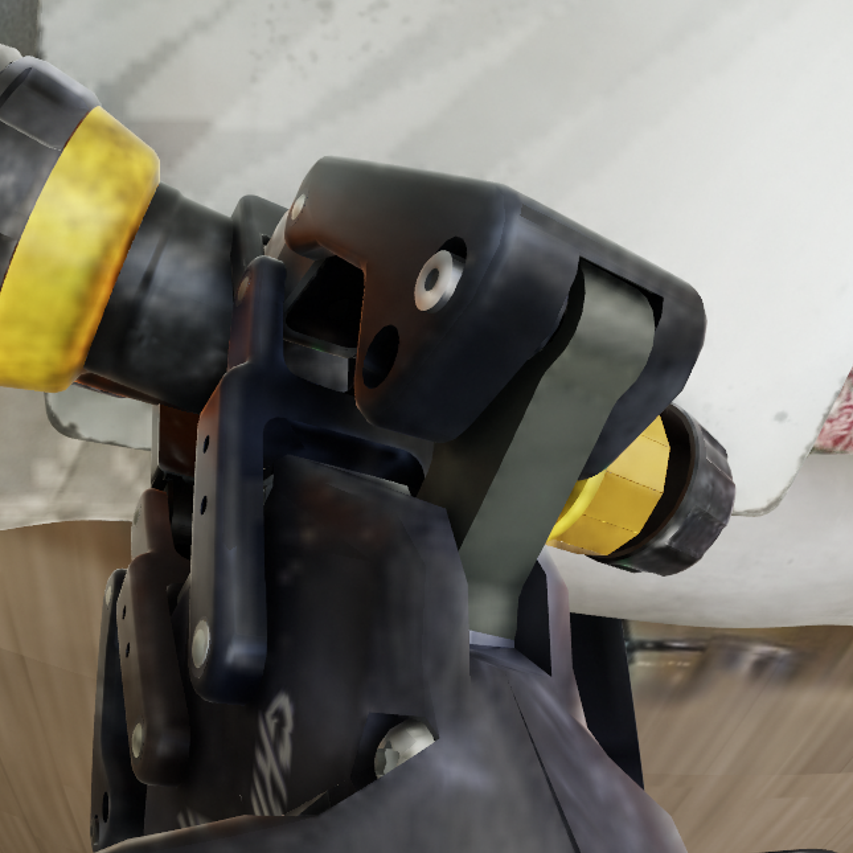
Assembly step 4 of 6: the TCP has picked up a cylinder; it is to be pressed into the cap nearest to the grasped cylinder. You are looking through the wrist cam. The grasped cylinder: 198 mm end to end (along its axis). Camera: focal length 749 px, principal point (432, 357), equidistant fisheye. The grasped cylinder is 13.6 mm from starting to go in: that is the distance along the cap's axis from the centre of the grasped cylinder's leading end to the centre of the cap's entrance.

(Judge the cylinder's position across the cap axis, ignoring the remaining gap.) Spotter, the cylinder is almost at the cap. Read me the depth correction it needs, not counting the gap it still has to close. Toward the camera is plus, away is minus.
-8.4 mm

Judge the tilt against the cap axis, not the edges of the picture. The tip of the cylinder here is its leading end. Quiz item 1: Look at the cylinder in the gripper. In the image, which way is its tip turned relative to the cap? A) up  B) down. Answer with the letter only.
A

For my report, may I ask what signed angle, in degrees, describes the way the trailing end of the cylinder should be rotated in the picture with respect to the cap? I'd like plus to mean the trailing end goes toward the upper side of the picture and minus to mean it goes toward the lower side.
+7°

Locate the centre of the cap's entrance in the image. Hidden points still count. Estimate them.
(626, 477)

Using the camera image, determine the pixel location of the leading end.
(607, 475)

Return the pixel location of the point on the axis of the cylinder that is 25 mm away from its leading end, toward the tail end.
(538, 448)

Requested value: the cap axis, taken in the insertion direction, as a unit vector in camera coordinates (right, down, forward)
[0.79, 0.48, 0.40]

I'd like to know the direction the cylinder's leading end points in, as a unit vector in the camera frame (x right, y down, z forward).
[0.84, 0.36, 0.41]

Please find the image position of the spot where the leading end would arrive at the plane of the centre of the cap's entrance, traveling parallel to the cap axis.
(638, 494)

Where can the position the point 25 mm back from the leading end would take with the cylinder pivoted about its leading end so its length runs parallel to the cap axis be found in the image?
(542, 437)

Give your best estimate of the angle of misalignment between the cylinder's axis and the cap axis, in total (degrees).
7
